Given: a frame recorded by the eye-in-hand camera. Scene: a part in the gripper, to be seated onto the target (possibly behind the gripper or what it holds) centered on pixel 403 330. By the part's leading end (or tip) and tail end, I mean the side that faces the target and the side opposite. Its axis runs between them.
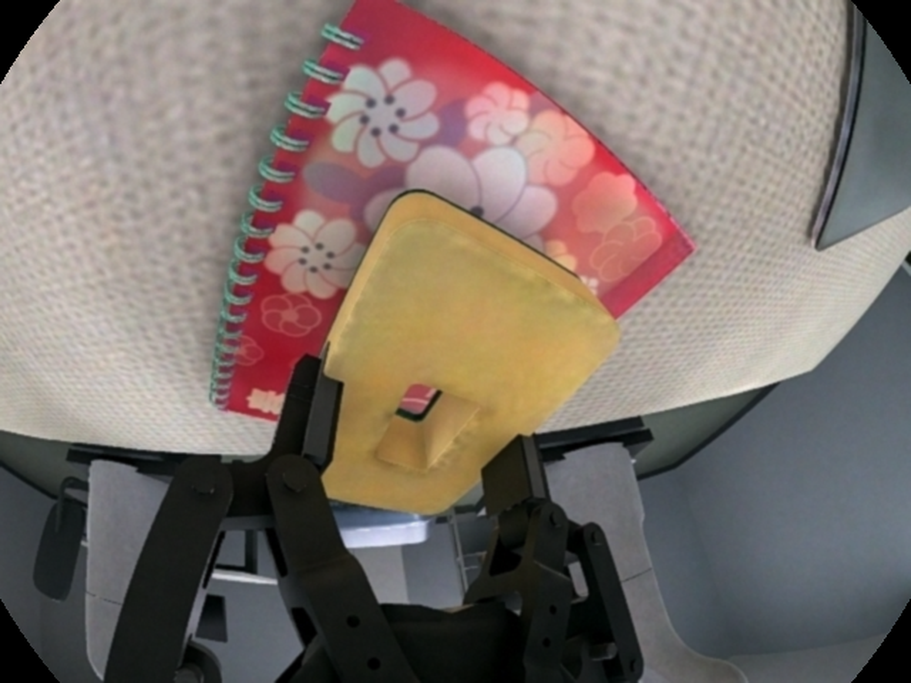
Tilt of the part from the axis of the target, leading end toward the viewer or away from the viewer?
Away

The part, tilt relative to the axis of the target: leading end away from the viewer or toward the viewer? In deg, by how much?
13° away

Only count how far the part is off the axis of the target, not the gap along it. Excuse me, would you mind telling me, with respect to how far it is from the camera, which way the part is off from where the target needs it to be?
Too near the camera

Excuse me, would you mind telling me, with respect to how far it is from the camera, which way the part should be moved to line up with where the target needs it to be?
Farther from the camera

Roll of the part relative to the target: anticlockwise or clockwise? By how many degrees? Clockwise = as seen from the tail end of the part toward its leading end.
2° anticlockwise

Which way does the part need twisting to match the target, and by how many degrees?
Clockwise, 2°

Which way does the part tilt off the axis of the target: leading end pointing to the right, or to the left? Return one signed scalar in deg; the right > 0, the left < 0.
1
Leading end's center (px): (421, 366)
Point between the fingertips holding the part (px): (422, 398)
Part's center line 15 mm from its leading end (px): (424, 397)
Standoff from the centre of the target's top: 26.4 mm
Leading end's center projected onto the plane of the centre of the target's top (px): (414, 314)
